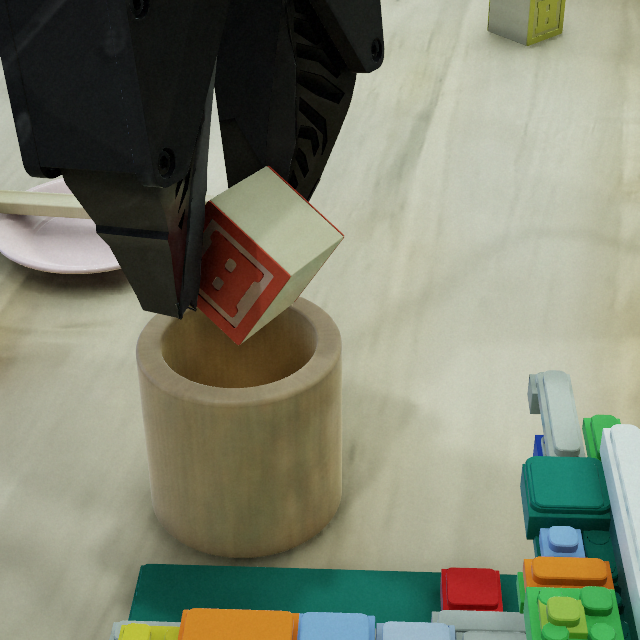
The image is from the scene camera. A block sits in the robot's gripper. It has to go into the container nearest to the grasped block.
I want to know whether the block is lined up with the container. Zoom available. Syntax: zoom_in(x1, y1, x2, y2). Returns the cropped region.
zoom_in(30, 90, 380, 440)
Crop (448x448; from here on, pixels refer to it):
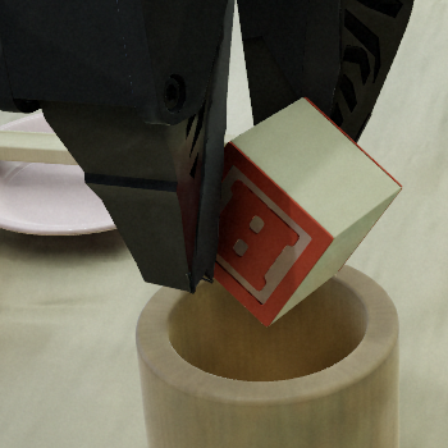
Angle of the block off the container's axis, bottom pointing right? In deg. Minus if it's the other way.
-29
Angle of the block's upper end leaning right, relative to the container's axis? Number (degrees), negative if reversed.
29
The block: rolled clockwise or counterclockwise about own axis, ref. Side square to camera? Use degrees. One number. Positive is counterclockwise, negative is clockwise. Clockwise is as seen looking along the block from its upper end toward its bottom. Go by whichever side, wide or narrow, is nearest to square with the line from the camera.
-12
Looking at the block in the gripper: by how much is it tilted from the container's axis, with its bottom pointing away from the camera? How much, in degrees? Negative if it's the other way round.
14
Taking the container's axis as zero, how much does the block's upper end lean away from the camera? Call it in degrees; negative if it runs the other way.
-14
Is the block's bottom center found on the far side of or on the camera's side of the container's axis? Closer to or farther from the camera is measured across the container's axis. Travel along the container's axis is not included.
Far side
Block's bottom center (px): (255, 253)
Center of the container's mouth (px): (267, 319)
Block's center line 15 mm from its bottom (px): (287, 208)
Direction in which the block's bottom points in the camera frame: [-0.49, 0.62, 0.61]
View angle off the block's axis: 51°
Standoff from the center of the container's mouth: 16.7 mm
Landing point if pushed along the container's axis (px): (258, 317)
